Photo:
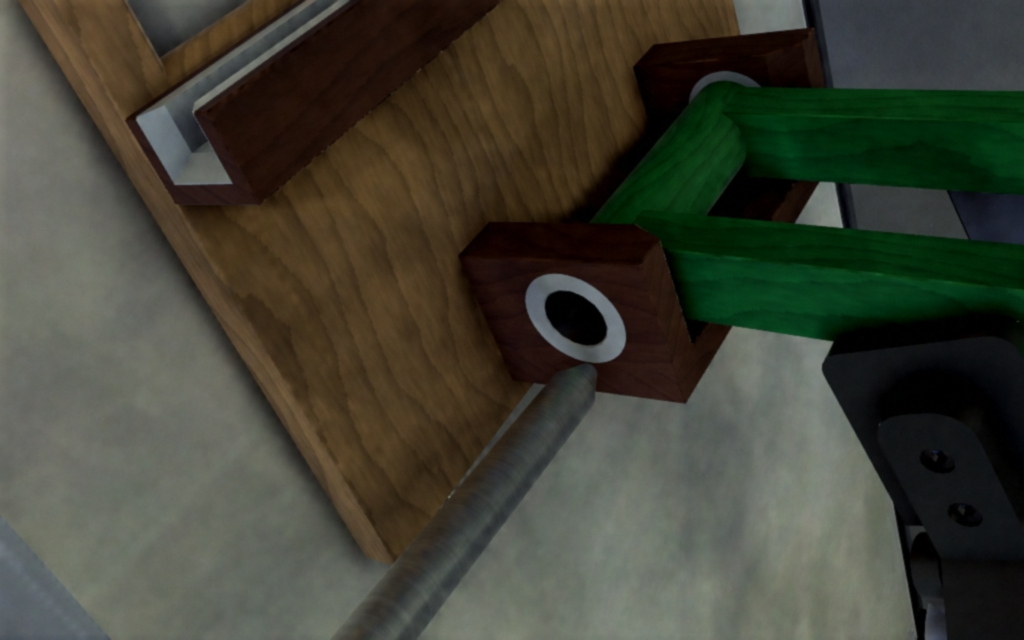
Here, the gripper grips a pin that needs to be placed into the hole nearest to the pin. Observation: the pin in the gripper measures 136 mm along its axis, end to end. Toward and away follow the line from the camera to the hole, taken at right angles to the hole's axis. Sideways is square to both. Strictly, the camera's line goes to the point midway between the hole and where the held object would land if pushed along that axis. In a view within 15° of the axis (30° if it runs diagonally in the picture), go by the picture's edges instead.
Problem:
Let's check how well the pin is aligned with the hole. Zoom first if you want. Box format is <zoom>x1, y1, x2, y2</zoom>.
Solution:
<zoom>430, 250, 670, 490</zoom>
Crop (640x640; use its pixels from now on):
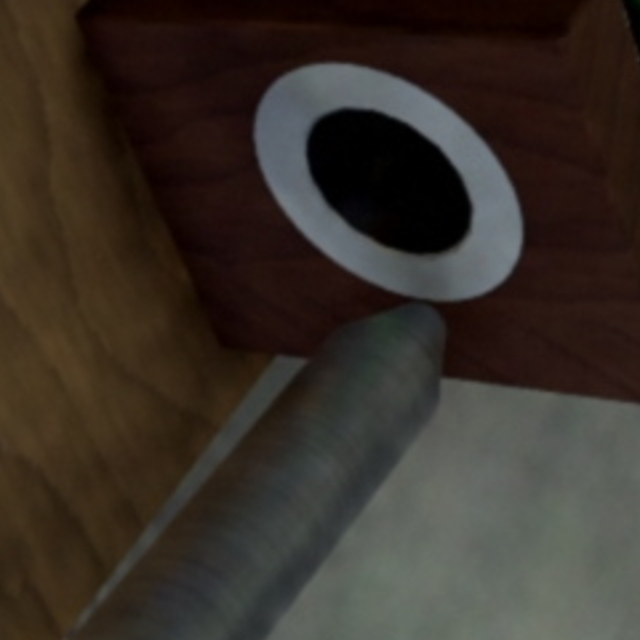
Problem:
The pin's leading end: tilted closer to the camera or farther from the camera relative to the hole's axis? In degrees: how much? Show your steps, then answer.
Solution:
If it were straight, the pin would be seen about 54° from end-on
It's seen about 38° from end-on
Its tail end leans 54 - 38 = 16° closer to the camera, so its leading end points farther from the camera
So: farther, 16°
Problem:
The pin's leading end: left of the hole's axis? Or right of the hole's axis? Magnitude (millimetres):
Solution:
right, 7.8 mm
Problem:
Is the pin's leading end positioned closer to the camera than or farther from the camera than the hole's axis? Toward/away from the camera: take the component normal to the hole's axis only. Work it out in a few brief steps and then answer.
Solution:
Leading end at x=423, y=323, hole at x=387, y=182
Gap along the axis ≈ 3.2 mm
Pushed straight in, it lands at x=444, y=294
Its miss has a component of 56.1 px farther from the camera
Scale that way ≈ 8.7 px/mm
Offset = 56.1 / 8.7 = 6.4 mm
So: farther
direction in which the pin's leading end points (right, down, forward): [0.45, -0.44, 0.78]
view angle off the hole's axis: 52°
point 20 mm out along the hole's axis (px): x=240, y=375
